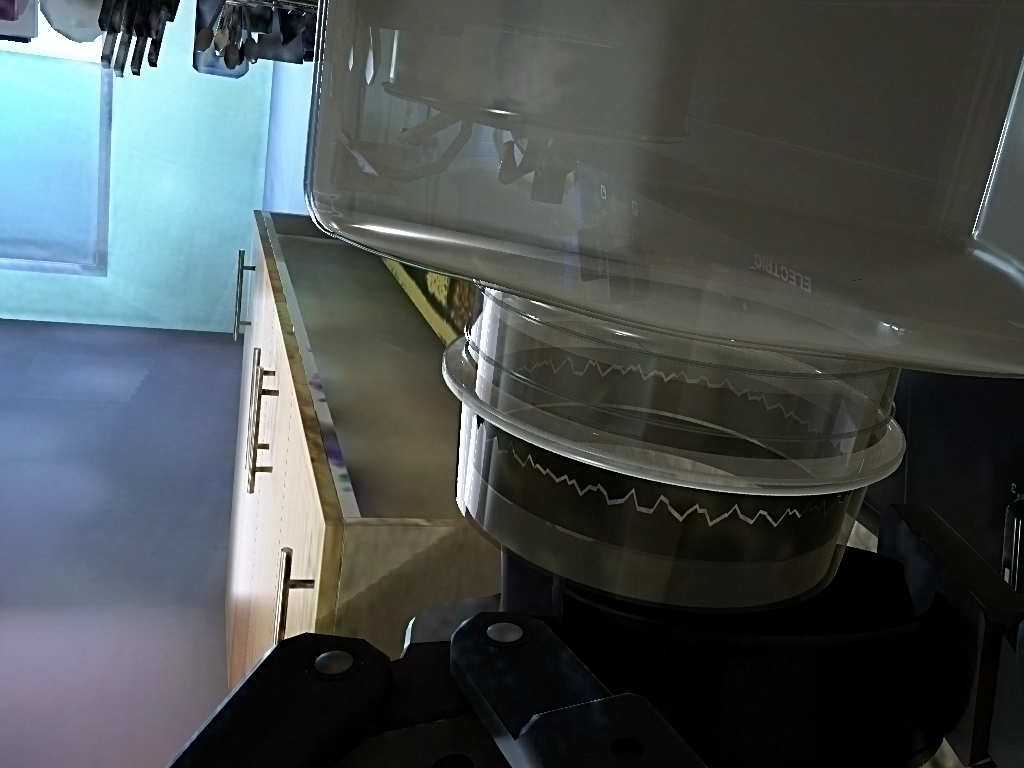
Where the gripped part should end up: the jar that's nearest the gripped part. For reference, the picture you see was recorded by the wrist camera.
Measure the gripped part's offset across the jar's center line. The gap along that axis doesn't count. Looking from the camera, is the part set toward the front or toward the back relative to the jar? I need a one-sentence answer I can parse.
It is set toward the back.
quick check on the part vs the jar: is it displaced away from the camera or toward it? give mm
away from the camera, 13.1 mm
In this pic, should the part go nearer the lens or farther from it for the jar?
Nearer
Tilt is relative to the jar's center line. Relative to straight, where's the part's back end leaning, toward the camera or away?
It's leaning toward the camera.
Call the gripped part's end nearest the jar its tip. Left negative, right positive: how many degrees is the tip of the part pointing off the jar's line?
-11°
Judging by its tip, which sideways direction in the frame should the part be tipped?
Right
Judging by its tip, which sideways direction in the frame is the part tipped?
Left
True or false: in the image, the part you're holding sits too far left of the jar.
False
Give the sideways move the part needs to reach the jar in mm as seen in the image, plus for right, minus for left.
-13.8 mm
